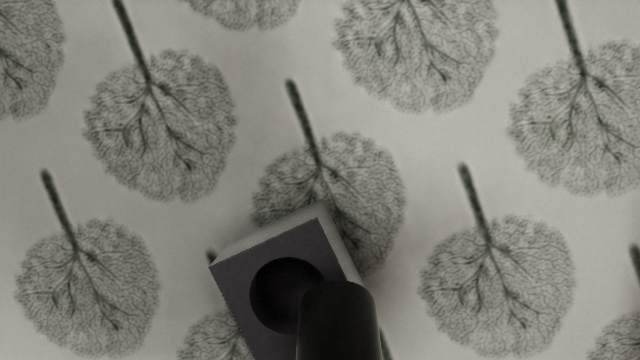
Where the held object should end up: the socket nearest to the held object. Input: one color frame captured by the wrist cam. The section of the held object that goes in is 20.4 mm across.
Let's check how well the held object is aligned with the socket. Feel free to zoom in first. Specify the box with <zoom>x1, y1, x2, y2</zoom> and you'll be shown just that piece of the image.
<zoom>220, 60, 520, 360</zoom>
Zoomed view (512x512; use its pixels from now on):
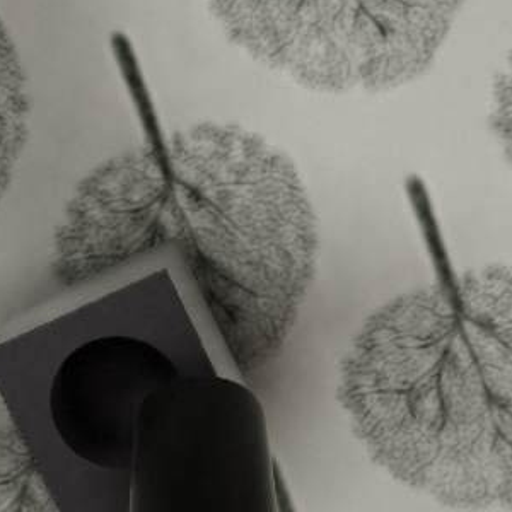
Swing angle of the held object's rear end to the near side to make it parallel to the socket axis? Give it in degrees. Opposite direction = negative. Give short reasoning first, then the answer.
If it were straight, the held object would be seen about 21° from end-on
It's seen about 44° from end-on
Its rear end leans 44 - 21 = 23° to the far side, so its leading end points to the near side
=> +23
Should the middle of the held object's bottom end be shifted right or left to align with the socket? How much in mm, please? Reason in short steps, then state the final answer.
Leading end at (200, 425), socket at (117, 402)
Gap along the axis ≈ 6.0 mm
Pushed straight in, it lands at (201, 411)
Its miss has a component of 83.6 px right
Scale that way ≈ 6.22 px/mm
Offset = 83.6 / 6.22 = 13.4 mm
=> left, 13.4 mm
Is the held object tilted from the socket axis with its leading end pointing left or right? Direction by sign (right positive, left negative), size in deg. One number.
-6
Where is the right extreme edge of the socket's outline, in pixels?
(184, 415)
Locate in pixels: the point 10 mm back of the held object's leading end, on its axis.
(201, 475)
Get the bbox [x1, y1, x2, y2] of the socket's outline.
[50, 336, 186, 468]
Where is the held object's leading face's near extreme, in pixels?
(214, 375)
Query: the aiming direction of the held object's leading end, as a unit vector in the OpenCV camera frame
[0.01, -0.51, 0.86]
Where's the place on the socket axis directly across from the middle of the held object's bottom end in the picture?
(113, 415)
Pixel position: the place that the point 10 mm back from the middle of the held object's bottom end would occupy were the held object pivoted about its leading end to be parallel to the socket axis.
(199, 450)
